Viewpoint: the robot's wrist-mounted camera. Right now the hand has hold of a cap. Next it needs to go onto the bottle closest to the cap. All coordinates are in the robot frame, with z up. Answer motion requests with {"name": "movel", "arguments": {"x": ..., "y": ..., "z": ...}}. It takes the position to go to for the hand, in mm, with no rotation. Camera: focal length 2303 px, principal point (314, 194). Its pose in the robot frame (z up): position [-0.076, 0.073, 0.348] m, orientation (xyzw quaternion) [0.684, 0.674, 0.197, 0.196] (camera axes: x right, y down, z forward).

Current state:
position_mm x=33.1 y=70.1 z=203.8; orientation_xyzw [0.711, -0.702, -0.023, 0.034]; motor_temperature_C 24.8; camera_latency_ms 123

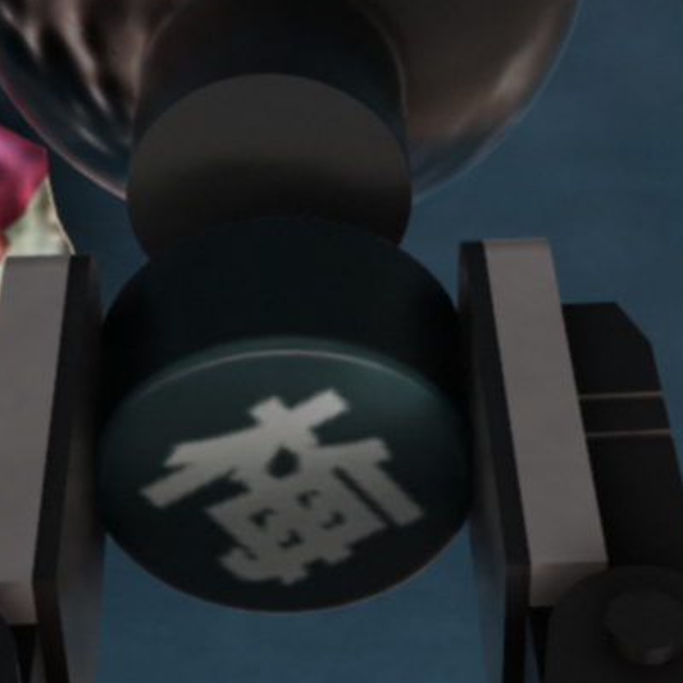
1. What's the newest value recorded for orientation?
[0.711, -0.702, -0.023, 0.034]

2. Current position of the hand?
x=33.1 y=70.1 z=203.8

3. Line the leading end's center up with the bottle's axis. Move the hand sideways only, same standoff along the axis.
{"name": "movel", "arguments": {"x": 25.7, "y": 69.1, "z": 203.8}}
